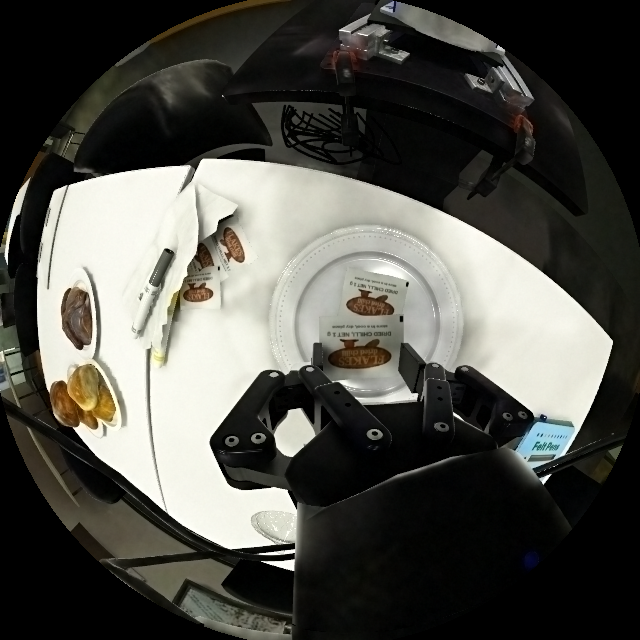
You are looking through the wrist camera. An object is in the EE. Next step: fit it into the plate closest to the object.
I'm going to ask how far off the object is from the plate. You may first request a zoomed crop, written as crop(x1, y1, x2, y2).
crop(190, 200, 580, 590)
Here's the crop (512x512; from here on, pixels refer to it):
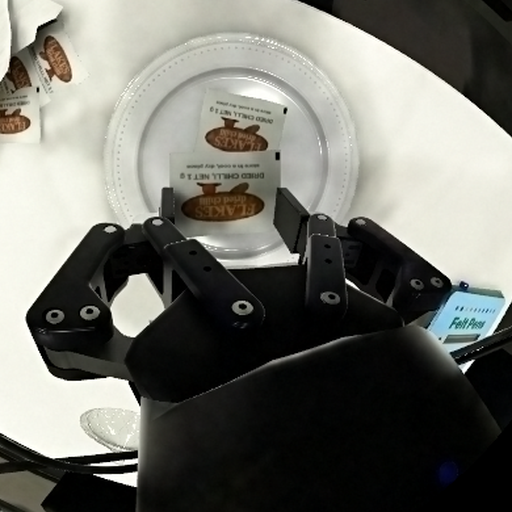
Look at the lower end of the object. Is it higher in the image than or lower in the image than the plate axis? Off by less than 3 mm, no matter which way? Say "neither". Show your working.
Leading end at (225, 194), plate at (236, 169)
Gap along the axis ≈ 40.1 mm
Pushed straight in, it lands at (221, 179)
Its miss has a component of 11.0 px toward the bottom of the picture
Scale that way ≈ 1.43 px/mm
Offset = 11.0 / 1.43 = 7.7 mm
Answer: lower
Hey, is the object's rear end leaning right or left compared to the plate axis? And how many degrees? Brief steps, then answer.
Leading end at (225, 194)
10 mm back along its center line: (229, 197)
If it were straight, that would be at (227, 198)
The difference has a component of 2.3 px right
At about 1.89 px/mm, that's 2.3 / 1.89 = 1.2 mm
Its rear end leans asin(1.2 / 10) = 7° that way, so its leading end points left
Answer: 7° right
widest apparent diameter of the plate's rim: 242 px
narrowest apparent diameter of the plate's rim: 238 px
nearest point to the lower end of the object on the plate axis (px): (244, 180)
